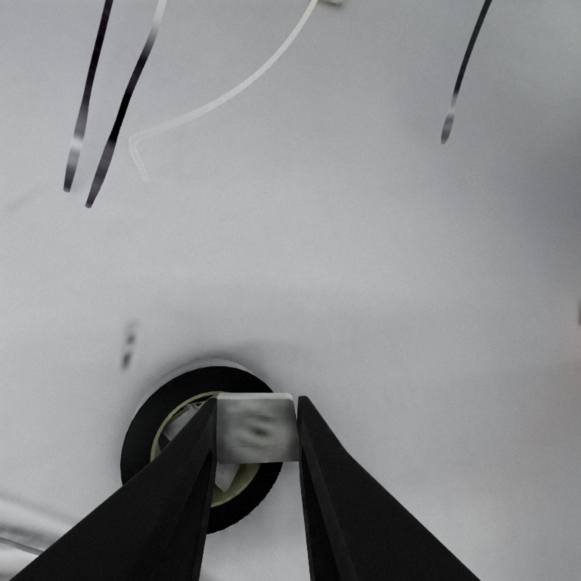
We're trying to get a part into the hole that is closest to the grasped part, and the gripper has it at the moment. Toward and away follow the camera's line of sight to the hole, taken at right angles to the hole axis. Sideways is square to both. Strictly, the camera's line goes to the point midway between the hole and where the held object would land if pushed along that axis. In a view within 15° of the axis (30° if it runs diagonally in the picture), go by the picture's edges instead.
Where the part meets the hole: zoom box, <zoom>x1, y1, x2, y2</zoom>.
<zoom>40, 220, 380, 560</zoom>
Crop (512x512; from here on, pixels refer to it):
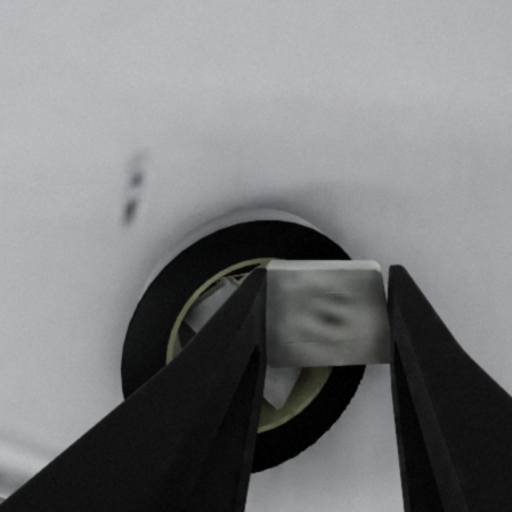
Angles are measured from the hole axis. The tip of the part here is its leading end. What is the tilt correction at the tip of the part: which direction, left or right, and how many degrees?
Left, 15°
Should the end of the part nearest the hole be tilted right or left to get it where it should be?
left
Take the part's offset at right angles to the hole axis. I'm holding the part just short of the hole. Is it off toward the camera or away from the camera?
It's off toward the camera.
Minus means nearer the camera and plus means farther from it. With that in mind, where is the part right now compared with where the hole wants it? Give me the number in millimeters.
-1.9 mm
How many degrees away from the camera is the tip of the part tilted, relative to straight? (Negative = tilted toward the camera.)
9°
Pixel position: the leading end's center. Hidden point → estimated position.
[330, 303]
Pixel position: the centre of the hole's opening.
[259, 344]
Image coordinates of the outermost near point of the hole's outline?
[223, 274]
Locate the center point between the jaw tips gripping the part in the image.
[329, 287]
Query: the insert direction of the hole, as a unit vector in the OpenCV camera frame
[-0.36, 0.08, 0.93]
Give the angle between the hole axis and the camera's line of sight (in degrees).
24 degrees
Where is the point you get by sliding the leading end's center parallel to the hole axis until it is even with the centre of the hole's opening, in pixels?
[323, 294]
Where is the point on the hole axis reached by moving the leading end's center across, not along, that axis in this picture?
[262, 357]
